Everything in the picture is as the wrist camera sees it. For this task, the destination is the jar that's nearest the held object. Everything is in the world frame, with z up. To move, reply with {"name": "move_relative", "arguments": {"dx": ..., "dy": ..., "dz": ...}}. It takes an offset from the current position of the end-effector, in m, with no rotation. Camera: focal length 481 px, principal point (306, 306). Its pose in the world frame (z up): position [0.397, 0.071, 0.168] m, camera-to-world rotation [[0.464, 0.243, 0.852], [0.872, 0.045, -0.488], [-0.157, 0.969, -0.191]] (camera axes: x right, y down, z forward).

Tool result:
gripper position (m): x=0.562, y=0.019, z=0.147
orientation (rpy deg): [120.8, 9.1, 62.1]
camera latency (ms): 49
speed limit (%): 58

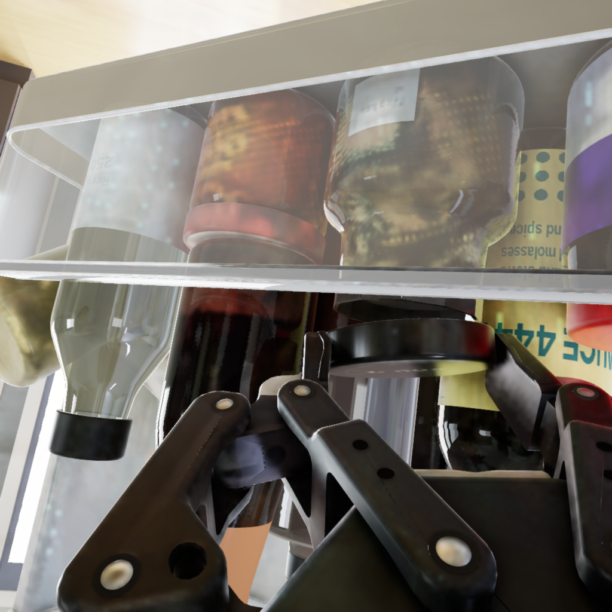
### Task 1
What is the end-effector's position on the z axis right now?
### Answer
0.147 m
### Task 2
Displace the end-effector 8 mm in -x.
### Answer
{"name": "move_relative", "arguments": {"dx": -0.008, "dy": 0.000, "dz": 0.000}}
